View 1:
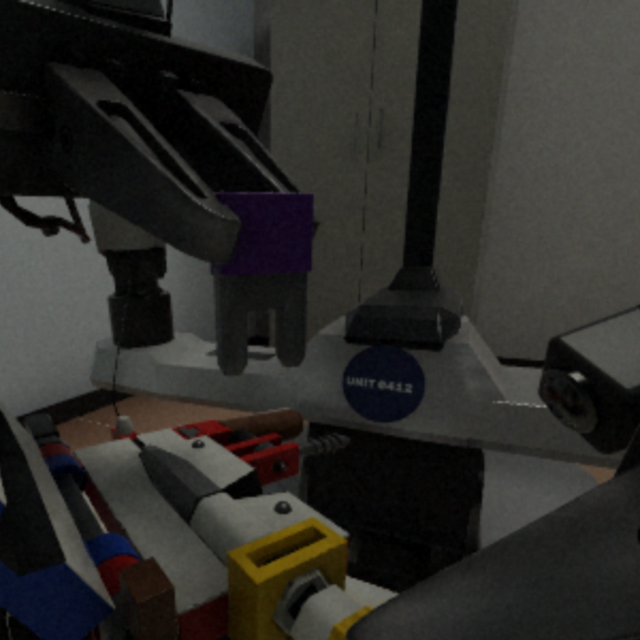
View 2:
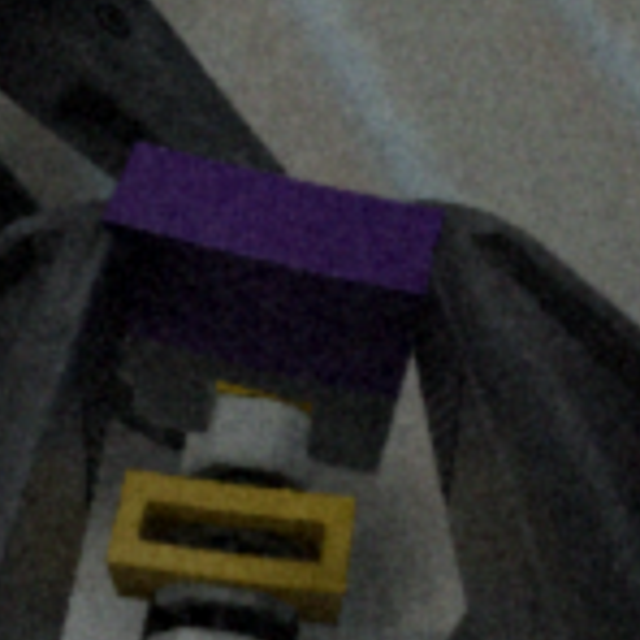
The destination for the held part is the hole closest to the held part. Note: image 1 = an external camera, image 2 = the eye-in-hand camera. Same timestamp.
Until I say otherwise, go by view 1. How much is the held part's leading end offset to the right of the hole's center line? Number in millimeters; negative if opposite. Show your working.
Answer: Lower end at (262, 370), hole at (287, 545)
Gap along the axis ≈ 50.5 mm
Pushed straight in, it lands at (262, 537)
Its miss has a component of 24.6 px left
Scale that way ≈ 3.48 px/mm
Offset = 24.6 / 3.48 = 7.1 mm
So: -7.1
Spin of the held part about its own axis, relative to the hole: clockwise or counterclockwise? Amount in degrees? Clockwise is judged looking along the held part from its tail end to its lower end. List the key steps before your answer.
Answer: Across its lower end, its midline runs from (222, 376) to (299, 365)
Matched to the hole, that would run from (225, 377) to (296, 363)
So it's rolled about 8° clockwise
So: 8° clockwise
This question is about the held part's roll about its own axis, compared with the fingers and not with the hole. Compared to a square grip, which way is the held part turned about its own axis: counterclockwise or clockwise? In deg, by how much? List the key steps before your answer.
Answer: Across its lower end, its midline runs from (222, 376) to (299, 365)
Square in the fingers, that would run from (228, 379) to (293, 363)
So it's rolled about 15° clockwise
So: 15° clockwise
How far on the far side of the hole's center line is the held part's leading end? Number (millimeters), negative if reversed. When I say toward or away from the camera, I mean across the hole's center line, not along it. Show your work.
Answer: View 1: lower end at (262, 370), hole at (287, 545)
View 2: lower end at (259, 442), hole at (232, 533)
Let g be the gap along the axis, d the offset away from view 1's camera, and s the offset to the right in view 1
s ≈ -7.1 mm
In view 1 it looks 42.5 mm out along the axis: 0.81 g + 0.59 d + 0.02 s = 42.5
In view 2 it looks 9.6 mm out along the axis: 0.33 g - 0.66 d + 0.68 s = 9.6
Solving: g = 50.3 mm, d = 3.3 mm
So: 3.3
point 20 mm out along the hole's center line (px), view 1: (288, 482)
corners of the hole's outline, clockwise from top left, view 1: (244, 554), (313, 525), (327, 536), (257, 567)
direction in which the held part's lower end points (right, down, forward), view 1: [0.03, 0.96, 0.29]
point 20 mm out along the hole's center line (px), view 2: (232, 483)
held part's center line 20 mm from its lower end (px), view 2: (265, 355)
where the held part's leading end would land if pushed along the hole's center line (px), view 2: (253, 580)
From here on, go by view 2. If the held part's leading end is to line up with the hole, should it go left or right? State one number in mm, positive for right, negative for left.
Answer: -2.9
